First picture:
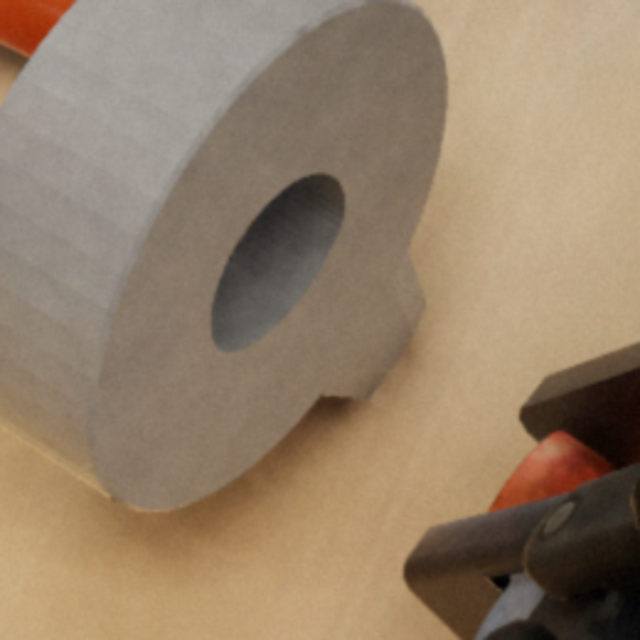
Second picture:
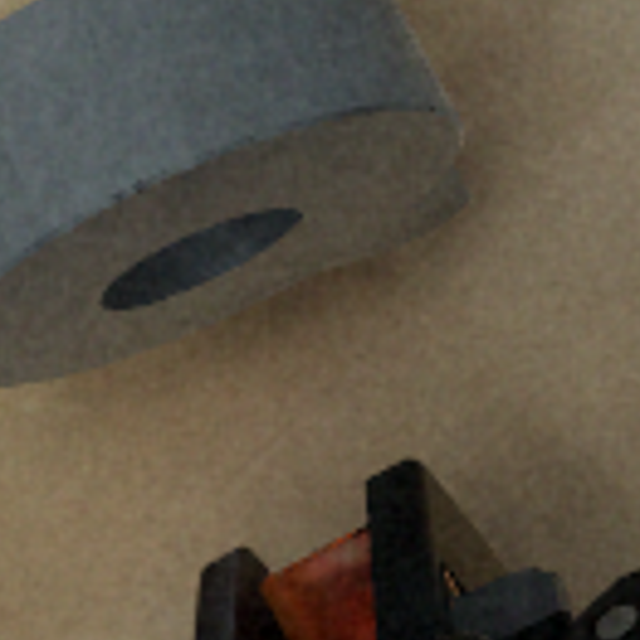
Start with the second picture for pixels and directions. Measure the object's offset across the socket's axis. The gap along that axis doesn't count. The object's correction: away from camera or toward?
Toward the camera.

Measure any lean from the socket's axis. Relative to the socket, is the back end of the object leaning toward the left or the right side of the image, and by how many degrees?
Toward the right side, 3 degrees

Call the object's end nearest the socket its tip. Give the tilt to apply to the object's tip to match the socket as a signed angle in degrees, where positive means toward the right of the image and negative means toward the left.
+3°

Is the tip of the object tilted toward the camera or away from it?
toward

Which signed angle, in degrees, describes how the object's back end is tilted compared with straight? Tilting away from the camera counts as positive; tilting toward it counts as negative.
+7°

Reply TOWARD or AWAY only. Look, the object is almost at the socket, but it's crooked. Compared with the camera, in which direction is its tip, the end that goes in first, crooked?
TOWARD
